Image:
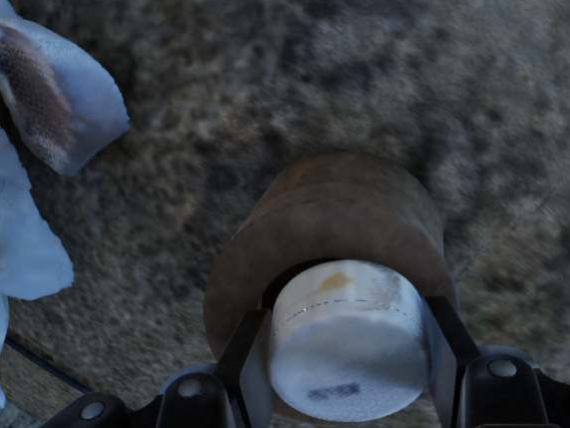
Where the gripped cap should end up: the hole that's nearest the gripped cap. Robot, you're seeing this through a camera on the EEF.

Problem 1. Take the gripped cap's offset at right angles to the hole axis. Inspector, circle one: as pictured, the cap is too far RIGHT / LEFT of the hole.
Right

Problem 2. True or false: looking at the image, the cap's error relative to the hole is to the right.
True

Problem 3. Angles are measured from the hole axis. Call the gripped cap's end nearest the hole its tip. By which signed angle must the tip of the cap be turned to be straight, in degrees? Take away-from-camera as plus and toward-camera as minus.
+13°

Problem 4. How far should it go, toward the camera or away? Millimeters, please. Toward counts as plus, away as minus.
-5.2 mm
